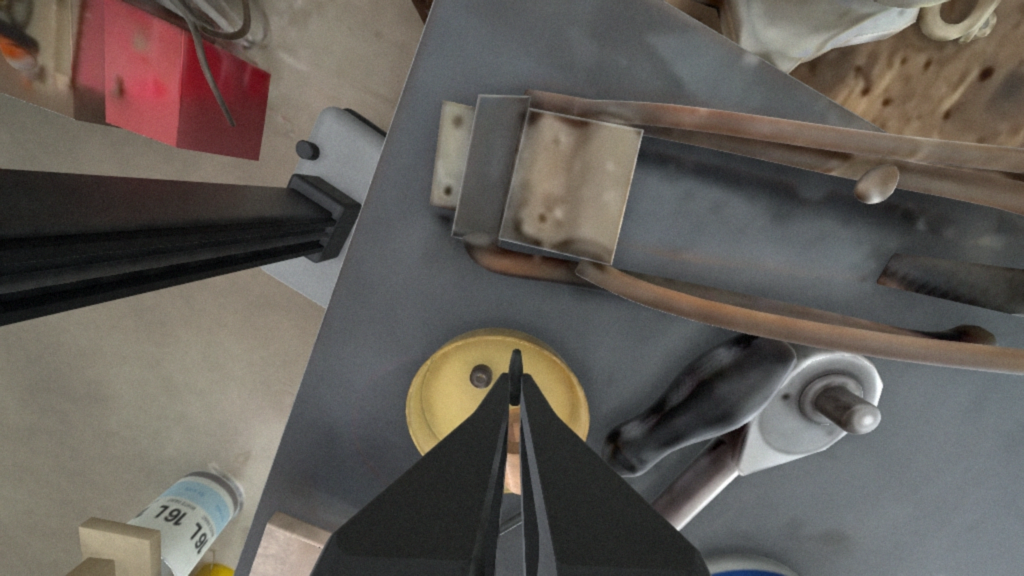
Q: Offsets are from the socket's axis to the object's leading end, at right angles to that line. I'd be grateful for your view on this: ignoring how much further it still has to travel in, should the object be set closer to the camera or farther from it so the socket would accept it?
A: closer

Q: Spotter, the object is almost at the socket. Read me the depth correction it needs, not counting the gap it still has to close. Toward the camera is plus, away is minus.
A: +2.9 mm

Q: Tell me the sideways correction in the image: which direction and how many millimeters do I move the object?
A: Left, 1.1 mm

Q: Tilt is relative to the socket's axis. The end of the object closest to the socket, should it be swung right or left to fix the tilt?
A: It should be swung right.

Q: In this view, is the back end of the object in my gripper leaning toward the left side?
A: No
